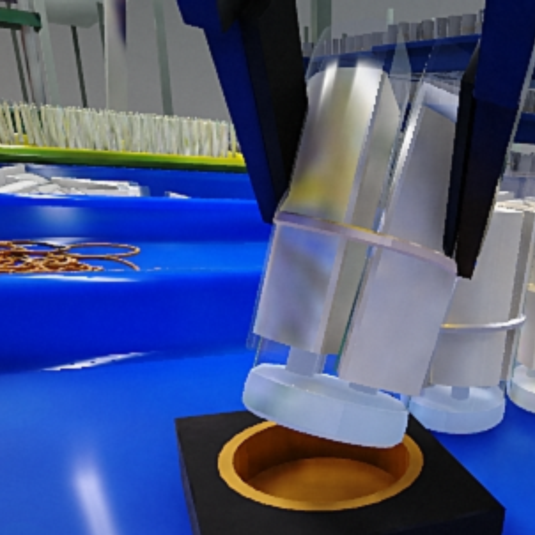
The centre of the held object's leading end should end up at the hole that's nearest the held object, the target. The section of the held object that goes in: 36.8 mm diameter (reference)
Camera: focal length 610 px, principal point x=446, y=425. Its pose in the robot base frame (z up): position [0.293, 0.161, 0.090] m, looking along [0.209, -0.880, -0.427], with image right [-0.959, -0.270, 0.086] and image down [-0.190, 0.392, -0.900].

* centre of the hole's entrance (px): x=323, y=455
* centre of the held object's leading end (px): x=322, y=424
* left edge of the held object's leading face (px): x=241, y=403
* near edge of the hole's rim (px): x=323, y=502
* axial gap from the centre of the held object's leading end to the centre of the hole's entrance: 7.7 mm
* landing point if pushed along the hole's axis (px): x=322, y=454
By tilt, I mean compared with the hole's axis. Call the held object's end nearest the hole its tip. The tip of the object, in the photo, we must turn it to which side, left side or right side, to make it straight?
right
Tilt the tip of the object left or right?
Right
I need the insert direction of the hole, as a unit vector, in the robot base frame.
[0.00, 0.00, -1.00]
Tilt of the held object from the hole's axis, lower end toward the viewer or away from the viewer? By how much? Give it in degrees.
toward, 17 degrees
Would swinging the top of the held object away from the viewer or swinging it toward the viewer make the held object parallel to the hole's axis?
toward
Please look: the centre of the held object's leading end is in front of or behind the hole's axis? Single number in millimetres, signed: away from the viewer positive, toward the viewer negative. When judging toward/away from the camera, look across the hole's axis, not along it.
+0.4
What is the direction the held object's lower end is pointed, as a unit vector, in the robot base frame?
[0.10, 0.37, -0.92]
